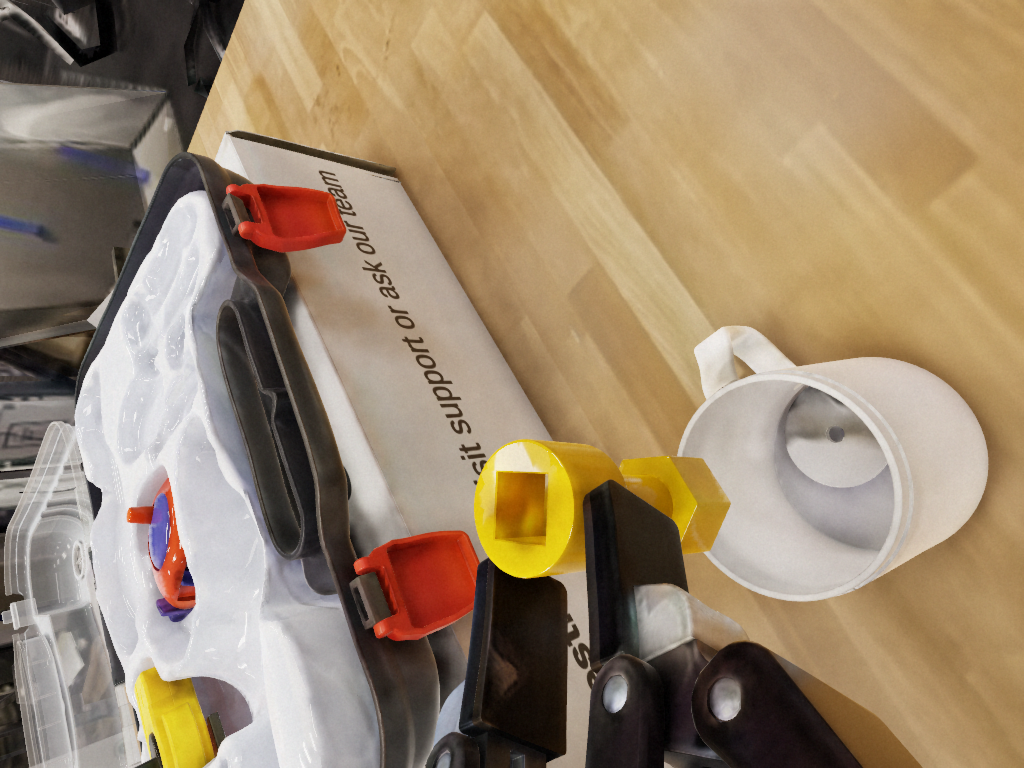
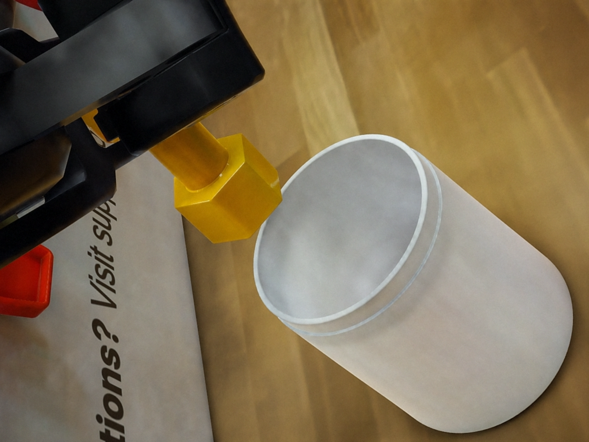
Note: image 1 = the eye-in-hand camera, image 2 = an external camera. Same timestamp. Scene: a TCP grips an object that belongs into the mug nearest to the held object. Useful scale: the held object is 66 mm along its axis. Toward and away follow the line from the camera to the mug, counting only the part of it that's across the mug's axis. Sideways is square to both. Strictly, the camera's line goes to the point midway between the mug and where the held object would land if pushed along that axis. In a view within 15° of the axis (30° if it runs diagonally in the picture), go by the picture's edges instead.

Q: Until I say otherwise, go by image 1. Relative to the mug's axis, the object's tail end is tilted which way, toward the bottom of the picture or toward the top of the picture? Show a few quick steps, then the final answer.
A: Leading end at (683, 505)
50 mm back along its center line: (569, 507)
If it were straight, that would be at (568, 537)
The difference has a component of 28.5 px toward the top of the picture
At about 4.55 px/mm, that's 28.5 / 4.55 = 6.3 mm
Its tail end leans asin(6.3 / 50) = 7° that way, so its leading end points toward the bottom of the picture
So: up

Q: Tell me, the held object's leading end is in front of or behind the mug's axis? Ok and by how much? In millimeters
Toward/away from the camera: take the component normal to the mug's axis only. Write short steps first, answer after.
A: Image 1: leading end at (683, 505), mug at (775, 486)
Image 2: leading end at (246, 207), mug at (335, 225)
Let g be the gap along the axis, d the offset away from image 1's camera, and s the offset downward in image 1
s ≈ -2.2 mm
In image 1 it looks 24.7 mm out along the axis: 0.42 g + 0.91 d + 0.01 s = 24.7
In image 2 it looks 23.8 mm out along the axis: 0.76 g + 0.43 d - 0.49 s = 23.8
Solving: g = 19.7 mm, d = 18.1 mm
So: behind, 18.1 mm

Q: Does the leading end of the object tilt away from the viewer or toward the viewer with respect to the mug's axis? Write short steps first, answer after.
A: Leading end at (683, 505)
50 mm back along its center line: (569, 507)
If it were straight, that would be at (568, 537)
The difference has a component of 8.6 px toward the viewer
At about 3.36 px/mm, that's 8.6 / 3.36 = 2.6 mm
Its tail end leans asin(2.6 / 50) = 3° that way, so its leading end points away from the viewer
So: away
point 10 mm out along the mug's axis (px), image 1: (760, 491)
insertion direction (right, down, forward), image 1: [0.70, -0.02, 0.72]
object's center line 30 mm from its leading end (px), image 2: (180, 142)
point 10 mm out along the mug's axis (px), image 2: (314, 209)
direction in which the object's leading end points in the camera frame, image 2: [0.57, 0.59, 0.57]
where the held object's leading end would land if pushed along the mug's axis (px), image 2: (287, 238)
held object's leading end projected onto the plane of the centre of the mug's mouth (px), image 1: (717, 495)

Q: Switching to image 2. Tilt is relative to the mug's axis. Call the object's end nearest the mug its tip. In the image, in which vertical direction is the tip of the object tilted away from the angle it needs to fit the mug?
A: Down

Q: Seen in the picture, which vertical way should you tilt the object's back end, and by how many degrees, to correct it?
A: Down, 7°
